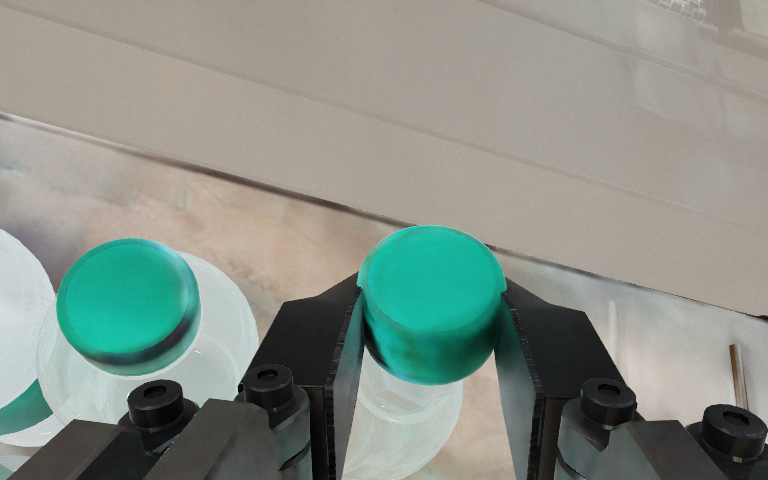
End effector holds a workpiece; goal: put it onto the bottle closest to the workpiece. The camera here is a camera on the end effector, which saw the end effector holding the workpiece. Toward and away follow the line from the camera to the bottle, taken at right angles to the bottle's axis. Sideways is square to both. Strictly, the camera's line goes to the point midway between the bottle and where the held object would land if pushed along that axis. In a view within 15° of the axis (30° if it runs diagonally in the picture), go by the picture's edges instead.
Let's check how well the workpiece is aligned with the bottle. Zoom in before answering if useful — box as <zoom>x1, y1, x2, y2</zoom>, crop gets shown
<zoom>280, 220, 510, 450</zoom>
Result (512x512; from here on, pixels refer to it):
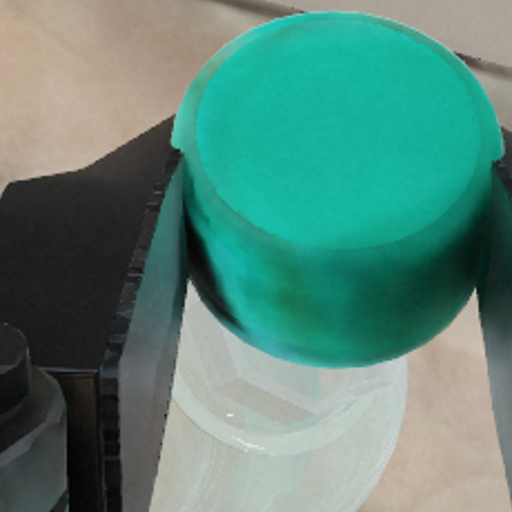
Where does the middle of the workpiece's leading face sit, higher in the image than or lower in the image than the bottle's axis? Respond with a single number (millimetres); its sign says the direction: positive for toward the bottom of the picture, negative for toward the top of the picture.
-5.6
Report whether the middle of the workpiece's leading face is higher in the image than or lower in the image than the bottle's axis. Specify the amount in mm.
Higher, 5.6 mm
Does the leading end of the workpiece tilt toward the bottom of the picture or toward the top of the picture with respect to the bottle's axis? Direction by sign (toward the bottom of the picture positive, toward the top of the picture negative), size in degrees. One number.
24
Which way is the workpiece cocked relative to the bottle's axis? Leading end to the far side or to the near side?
Far side
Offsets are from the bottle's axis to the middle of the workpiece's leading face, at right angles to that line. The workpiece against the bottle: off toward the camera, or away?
toward the camera
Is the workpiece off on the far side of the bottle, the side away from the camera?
No
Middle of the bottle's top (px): [315, 300]
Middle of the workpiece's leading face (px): [331, 229]
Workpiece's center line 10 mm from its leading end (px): [334, 173]
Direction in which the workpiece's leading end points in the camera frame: [0.03, 0.64, 0.77]
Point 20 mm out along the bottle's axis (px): [380, 265]
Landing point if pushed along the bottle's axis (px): [272, 269]
